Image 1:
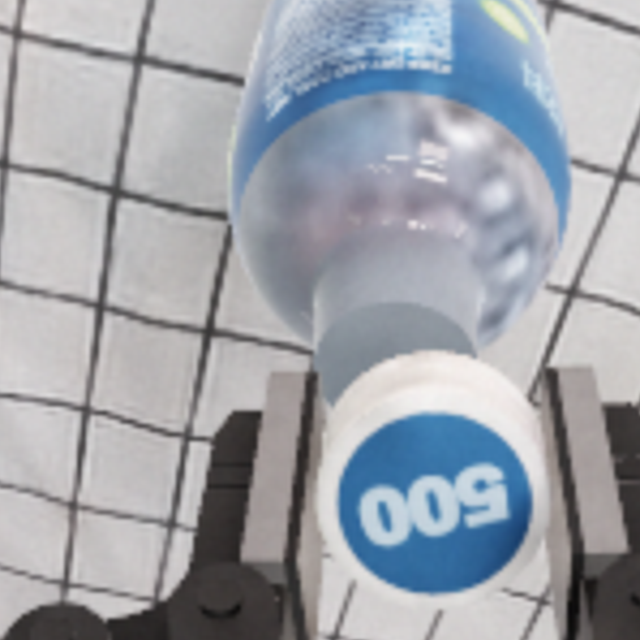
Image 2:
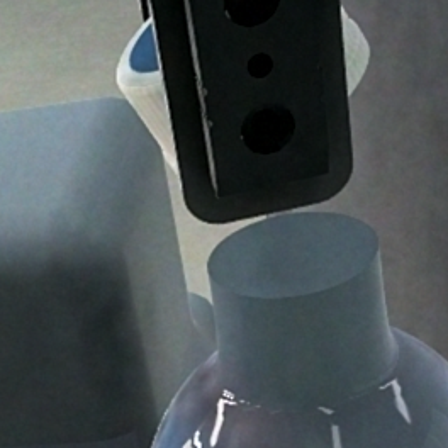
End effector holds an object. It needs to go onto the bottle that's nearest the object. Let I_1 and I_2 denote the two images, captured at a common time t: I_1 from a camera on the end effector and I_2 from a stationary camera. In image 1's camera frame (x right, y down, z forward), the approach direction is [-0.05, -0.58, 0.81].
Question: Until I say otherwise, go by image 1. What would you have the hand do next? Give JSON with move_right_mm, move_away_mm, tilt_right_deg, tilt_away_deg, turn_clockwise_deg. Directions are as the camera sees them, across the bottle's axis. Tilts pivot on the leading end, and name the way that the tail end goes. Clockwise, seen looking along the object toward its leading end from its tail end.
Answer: {"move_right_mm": -5.3, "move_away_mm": 0.2, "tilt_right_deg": 0, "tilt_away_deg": 23, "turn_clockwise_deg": 0}

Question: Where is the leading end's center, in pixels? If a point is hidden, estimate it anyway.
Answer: [433, 460]

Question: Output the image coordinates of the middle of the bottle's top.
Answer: [395, 369]

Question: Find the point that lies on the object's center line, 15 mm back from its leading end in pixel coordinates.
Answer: [434, 499]

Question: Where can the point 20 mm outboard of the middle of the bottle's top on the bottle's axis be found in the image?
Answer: [394, 459]

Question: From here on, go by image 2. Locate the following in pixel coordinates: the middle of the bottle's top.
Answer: [291, 252]

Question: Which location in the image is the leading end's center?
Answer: [268, 108]

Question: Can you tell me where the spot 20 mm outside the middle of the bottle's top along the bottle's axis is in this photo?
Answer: [275, 126]

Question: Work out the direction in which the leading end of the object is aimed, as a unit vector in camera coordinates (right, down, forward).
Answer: [0.60, 0.64, 0.49]

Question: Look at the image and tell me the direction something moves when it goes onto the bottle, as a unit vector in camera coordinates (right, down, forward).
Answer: [0.24, 0.77, 0.59]

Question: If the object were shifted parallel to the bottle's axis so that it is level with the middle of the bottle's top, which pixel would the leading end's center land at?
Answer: [284, 236]

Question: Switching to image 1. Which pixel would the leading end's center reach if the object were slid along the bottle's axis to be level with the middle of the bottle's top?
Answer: [431, 368]

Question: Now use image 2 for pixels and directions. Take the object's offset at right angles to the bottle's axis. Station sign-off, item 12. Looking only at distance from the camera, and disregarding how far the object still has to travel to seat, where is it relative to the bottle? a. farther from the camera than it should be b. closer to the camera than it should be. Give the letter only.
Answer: a

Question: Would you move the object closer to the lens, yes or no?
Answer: Yes
